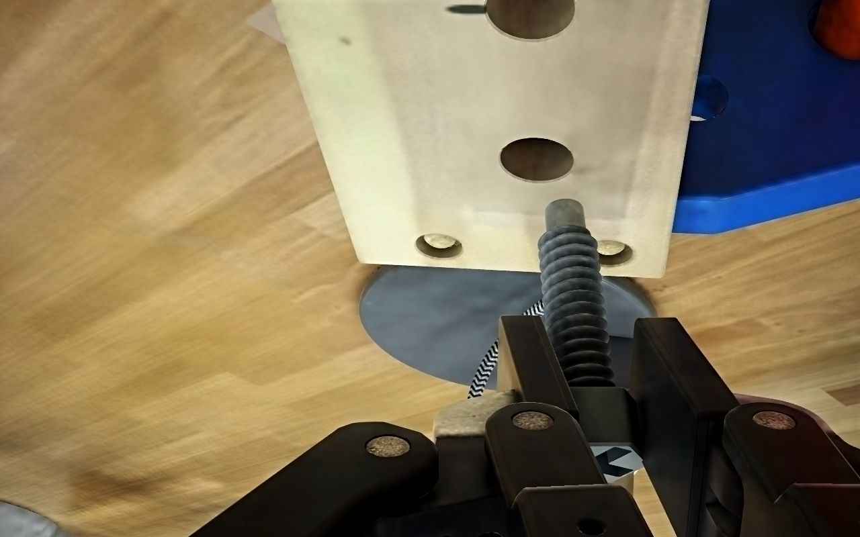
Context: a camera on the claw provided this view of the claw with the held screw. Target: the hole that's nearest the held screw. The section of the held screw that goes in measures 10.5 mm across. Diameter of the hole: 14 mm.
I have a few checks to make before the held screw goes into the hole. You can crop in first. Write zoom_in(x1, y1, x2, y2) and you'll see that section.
zoom_in(430, 110, 780, 460)
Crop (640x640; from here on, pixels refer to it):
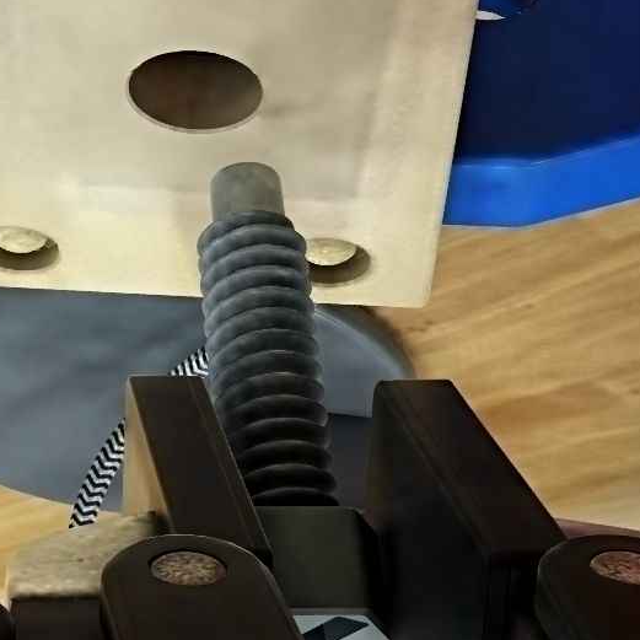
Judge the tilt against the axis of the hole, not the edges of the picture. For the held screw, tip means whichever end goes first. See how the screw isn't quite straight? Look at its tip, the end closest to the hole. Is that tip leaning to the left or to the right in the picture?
Left
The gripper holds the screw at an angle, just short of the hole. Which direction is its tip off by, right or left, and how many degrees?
Left, 8 degrees
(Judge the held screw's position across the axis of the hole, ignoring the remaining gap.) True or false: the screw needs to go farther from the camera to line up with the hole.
False
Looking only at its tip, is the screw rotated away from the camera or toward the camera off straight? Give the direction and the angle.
Away from the camera, 2°
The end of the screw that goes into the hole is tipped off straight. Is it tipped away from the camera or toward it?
away
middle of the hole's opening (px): [195, 93]
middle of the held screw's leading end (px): [244, 180]
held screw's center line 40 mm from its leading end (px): [281, 532]
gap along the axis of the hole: 8.2 mm
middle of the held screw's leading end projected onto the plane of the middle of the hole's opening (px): [248, 116]
